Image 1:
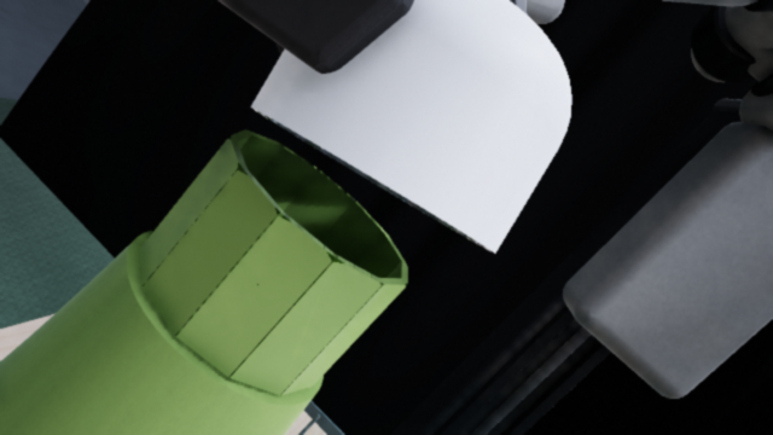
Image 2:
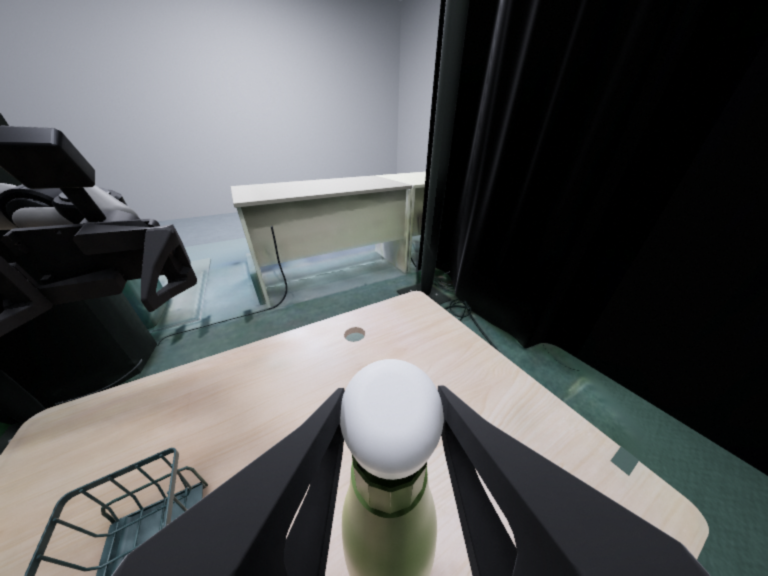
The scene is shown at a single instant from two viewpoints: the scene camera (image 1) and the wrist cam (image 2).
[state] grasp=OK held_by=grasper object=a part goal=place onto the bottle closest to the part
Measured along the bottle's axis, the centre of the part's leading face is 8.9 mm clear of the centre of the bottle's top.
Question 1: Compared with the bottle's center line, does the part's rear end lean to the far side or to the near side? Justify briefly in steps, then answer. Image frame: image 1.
If it were straight, the part would be seen about 80° from end-on
It's seen about 90° from end-on
Its rear end leans 90 - 80 = 10° to the far side, so its lower end points to the near side
=> Far side
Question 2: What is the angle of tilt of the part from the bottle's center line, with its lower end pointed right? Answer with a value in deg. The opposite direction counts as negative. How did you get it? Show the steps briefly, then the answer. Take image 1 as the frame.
Lower end at (373, 183)
30 mm back along its center line: (470, 15)
If it were straight, that would be at (506, 31)
The difference has a component of 38.2 px left
At about 6.68 px/mm, that's 38.2 / 6.68 = 5.7 mm
Its rear end leans asin(5.7 / 30) = 11° that way, so its lower end points right
=> 11
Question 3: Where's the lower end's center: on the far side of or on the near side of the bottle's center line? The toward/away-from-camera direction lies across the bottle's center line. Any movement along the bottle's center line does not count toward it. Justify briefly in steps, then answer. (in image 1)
Image 1: lower end at (373, 183), bottle at (325, 205)
Image 2: lower end at (391, 422), bottle at (389, 443)
Let g be the gap along the axis, d the offset away from image 1's camera, and s the offset to the right in image 1
s ≈ 3.4 mm
In image 1 it looks 7.5 mm out along the axis: 0.97 g + 0.26 d = 7.5
In image 2 it looks 8.7 mm out along the axis: 0.43 g - 0.63 d + 0.65 s = 8.7
Solving: g = 8.9 mm, d = -4.2 mm
=> Near side
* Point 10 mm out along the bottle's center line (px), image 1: (364, 160)
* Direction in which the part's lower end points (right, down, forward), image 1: [-0.50, 0.86, 0.03]
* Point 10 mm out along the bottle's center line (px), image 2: (389, 432)
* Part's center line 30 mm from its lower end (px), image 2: (392, 400)
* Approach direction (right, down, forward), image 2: [0.00, 0.85, 0.53]
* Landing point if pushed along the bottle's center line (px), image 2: (391, 432)
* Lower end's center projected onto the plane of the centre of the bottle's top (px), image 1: (336, 224)
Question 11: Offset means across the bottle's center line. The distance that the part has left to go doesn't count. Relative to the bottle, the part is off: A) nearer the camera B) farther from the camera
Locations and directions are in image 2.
B
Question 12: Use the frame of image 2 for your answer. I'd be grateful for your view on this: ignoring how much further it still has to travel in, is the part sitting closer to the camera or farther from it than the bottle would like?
farther
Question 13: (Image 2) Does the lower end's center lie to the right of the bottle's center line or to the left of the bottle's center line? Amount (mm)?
Right, 0.6 mm
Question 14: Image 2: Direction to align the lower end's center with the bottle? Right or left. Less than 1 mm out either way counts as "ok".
ok
